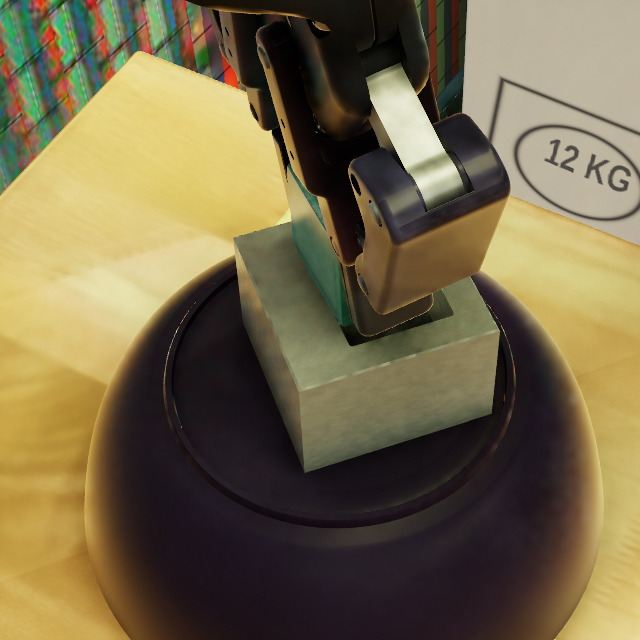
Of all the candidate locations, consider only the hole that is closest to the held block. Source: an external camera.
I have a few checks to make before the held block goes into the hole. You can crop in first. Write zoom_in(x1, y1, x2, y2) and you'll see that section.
zoom_in(200, 130, 530, 460)
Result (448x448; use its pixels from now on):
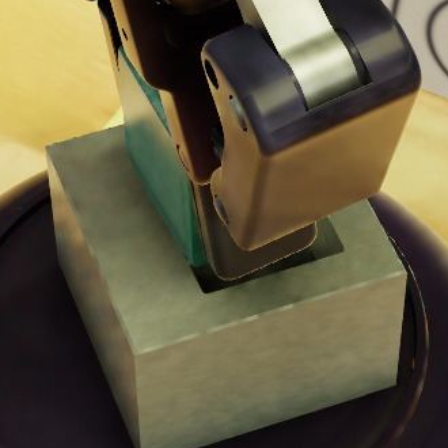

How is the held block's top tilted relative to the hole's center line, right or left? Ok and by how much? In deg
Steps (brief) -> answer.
Bottom at (213, 190)
10 mm back along its center line: (210, 159)
If it were straight, that would be at (213, 158)
The difference has a component of 2.8 px left
At about 4.99 px/mm, that's 2.8 / 4.99 = 0.6 mm
Its top leans asin(0.6 / 10) = 3° that way, so its bottom points right
Answer: Left, 3°

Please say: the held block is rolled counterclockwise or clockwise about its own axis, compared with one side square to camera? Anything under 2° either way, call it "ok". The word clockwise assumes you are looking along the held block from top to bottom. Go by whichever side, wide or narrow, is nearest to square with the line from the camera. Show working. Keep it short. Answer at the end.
Across its bottom, its midline runs from (158, 213) to (268, 167)
Square to the camera, that would run from (153, 197) to (274, 183)
So it's rolled about 21° counterclockwise
Answer: Counterclockwise

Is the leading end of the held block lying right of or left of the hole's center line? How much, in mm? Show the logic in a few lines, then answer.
Bottom at (213, 190), hole at (240, 202)
Gap along the axis ≈ 4.0 mm
Pushed straight in, it lands at (214, 203)
Its miss has a component of 26.3 px left
Scale that way ≈ 4.86 px/mm
Offset = 26.3 / 4.86 = 5.4 mm
Answer: Left, 5.4 mm

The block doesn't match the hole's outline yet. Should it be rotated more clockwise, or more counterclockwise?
It should be rotated more clockwise.

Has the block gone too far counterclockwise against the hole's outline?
Yes

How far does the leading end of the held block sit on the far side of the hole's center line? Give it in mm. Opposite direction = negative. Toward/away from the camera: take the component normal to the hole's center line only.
0.0

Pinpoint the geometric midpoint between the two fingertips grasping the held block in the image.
(220, 178)

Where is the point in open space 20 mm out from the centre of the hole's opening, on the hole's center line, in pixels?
(240, 138)

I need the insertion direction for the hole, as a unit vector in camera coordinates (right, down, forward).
[0.03, 0.62, 0.79]

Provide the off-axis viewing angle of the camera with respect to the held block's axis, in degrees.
39°

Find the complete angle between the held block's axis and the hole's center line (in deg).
3°
